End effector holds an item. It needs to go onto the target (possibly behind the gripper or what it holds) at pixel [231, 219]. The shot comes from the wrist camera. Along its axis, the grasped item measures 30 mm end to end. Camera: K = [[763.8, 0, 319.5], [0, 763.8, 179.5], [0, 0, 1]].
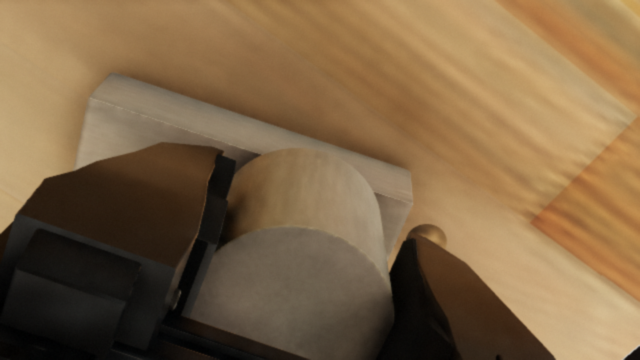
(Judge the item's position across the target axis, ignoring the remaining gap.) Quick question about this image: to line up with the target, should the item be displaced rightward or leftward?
It should be displaced leftward.

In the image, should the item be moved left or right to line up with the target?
Left

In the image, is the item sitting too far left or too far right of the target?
Right

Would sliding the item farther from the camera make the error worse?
No

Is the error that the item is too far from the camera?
No

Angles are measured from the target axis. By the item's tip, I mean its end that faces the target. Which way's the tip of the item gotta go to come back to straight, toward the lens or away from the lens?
Toward

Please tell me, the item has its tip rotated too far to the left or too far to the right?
Too far to the left.
